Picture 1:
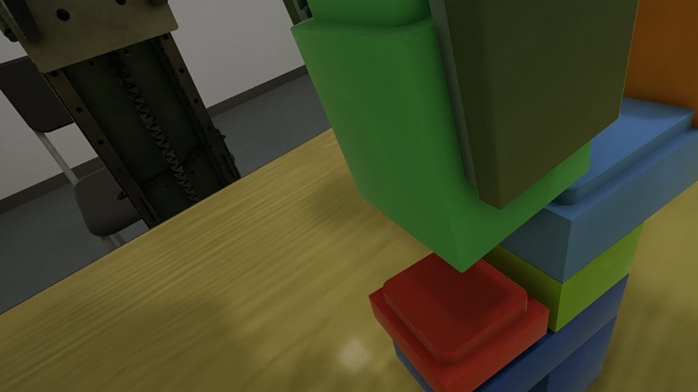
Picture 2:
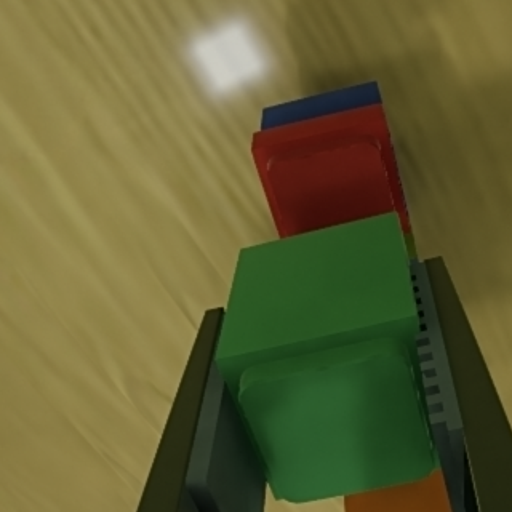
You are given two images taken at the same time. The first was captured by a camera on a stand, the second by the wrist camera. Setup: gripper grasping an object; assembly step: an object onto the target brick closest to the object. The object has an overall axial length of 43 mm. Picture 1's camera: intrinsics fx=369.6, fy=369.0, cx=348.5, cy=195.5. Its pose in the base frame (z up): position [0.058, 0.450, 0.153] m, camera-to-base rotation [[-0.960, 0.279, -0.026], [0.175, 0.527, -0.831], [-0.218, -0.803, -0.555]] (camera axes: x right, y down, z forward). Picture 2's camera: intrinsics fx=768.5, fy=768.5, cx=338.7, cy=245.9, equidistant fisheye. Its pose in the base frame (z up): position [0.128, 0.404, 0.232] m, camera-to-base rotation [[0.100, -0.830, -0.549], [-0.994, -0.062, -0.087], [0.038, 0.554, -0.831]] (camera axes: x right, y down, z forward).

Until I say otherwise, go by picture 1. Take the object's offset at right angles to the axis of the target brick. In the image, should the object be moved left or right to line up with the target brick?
Left
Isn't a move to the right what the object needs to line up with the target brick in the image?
No
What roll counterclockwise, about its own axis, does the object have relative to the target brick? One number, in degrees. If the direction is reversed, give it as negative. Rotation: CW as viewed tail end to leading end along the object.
1.3
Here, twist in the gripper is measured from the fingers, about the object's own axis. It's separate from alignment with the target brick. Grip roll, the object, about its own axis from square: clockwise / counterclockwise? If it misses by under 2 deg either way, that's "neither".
neither
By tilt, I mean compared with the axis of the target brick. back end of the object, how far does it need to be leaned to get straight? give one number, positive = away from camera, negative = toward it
+4.8°
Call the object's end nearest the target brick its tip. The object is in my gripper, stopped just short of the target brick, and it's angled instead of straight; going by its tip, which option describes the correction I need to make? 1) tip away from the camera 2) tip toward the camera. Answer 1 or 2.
2
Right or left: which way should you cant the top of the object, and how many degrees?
Right, 5.9 degrees
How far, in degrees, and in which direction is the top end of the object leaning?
5.9° to the left
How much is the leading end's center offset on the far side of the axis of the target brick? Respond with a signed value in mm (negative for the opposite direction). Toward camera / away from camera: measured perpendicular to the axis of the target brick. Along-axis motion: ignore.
2
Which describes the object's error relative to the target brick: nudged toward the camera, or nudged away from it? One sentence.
It's nudged away from the camera.
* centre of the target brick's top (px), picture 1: (450, 289)
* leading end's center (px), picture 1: (462, 185)
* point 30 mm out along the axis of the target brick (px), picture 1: (440, 193)
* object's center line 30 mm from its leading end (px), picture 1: (434, 42)
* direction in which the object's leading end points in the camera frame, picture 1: [0.33, 0.74, 0.59]
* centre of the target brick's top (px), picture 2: (334, 202)
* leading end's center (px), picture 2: (337, 298)
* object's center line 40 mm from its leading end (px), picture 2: (339, 422)
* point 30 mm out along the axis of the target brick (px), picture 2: (338, 278)
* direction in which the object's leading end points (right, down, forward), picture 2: [-0.01, -0.44, 0.90]
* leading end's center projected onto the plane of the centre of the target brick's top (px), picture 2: (333, 220)
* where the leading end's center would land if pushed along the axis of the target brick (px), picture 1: (467, 283)
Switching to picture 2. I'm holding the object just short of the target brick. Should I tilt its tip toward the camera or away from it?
Toward the camera.
